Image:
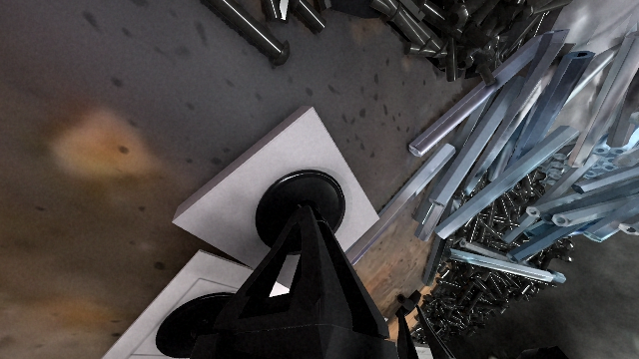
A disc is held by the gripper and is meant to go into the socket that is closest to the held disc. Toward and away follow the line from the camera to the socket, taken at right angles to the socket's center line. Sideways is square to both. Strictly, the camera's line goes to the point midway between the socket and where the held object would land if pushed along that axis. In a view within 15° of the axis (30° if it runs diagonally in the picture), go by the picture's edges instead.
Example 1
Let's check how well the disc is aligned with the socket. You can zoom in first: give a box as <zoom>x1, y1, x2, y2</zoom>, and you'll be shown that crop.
<zoom>230, 120, 390, 280</zoom>
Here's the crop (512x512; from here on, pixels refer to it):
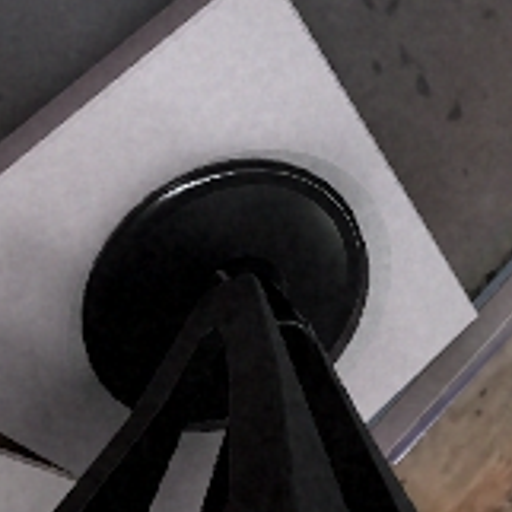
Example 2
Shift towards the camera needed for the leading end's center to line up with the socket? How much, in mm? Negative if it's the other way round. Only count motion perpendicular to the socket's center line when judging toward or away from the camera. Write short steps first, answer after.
Leading end at (233, 295), socket at (248, 314)
Gap along the axis ≈ 0.7 mm
Pushed straight in, it lands at (232, 294)
Its miss has a component of 25.3 px closer to the camera
Scale that way ≈ 2.96 px/mm
Offset = 25.3 / 2.96 = 8.5 mm
=> -8.5
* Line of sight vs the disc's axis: 39 degrees
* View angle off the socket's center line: 40 degrees
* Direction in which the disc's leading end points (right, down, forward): [-0.43, -0.37, 0.82]
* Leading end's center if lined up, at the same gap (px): (249, 315)
